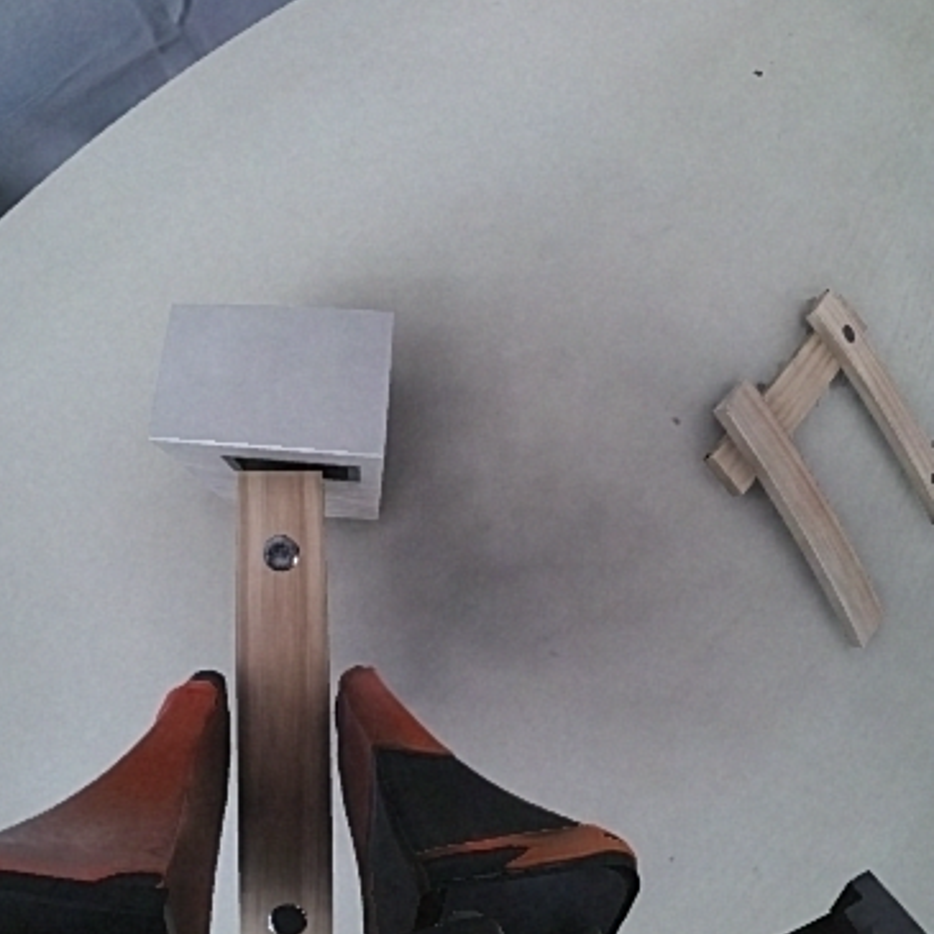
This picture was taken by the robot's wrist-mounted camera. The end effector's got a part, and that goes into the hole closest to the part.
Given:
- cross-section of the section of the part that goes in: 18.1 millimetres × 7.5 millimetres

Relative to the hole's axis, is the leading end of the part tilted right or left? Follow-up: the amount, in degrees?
7° left
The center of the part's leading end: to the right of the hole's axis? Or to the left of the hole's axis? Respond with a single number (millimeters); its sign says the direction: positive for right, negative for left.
-3
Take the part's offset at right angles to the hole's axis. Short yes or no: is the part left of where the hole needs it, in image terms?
Yes
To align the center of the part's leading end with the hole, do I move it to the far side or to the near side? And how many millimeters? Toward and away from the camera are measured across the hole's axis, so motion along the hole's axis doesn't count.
Can't tell exactly from this view: probably between 6 mm to the near side and 5 mm to the far side. A closer look or another angle would help.
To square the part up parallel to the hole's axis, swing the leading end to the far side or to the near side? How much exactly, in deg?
9° to the near side
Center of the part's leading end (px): (279, 476)
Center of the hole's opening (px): (292, 469)
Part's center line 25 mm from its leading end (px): (281, 590)
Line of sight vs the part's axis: 69°
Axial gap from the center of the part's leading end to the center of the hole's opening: 2 mm
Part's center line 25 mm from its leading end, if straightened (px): (265, 591)
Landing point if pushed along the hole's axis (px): (280, 468)
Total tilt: 12°
